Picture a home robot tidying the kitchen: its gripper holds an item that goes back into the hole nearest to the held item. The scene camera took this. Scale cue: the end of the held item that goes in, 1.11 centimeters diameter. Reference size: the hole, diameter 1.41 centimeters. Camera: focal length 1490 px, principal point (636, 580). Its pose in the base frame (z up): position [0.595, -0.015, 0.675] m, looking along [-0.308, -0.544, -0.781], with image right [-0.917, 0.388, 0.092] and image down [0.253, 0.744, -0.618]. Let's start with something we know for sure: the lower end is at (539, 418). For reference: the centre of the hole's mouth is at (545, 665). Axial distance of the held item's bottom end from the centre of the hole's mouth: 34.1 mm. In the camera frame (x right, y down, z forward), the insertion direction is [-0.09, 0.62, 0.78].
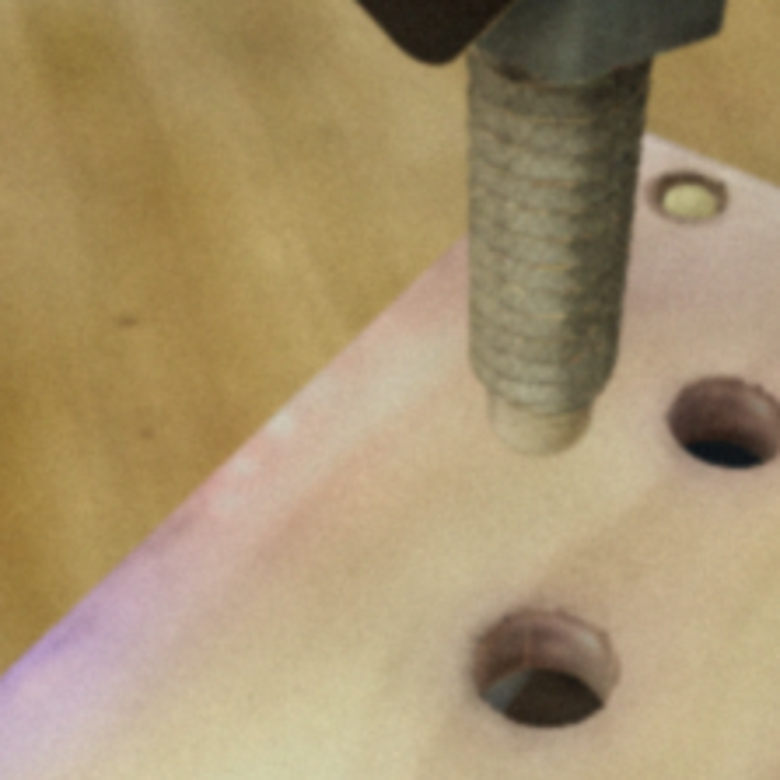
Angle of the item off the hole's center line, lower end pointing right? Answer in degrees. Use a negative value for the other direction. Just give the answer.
0.0

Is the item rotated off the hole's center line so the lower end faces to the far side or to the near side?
far side

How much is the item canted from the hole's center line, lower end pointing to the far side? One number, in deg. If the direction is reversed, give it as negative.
6.1

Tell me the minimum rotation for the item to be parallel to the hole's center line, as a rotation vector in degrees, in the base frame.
[6, -2, 0]

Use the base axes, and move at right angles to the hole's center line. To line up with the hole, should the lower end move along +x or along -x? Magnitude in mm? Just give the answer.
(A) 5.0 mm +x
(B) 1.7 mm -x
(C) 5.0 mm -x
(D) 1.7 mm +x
B

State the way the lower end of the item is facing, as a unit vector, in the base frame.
[-0.04, -0.10, -0.99]
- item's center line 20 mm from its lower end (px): (549, 240)
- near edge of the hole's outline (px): (542, 726)
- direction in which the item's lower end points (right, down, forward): [-0.09, 0.53, 0.84]
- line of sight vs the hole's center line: 35.1°
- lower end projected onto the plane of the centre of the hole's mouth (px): (525, 661)
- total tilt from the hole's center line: 6.1°
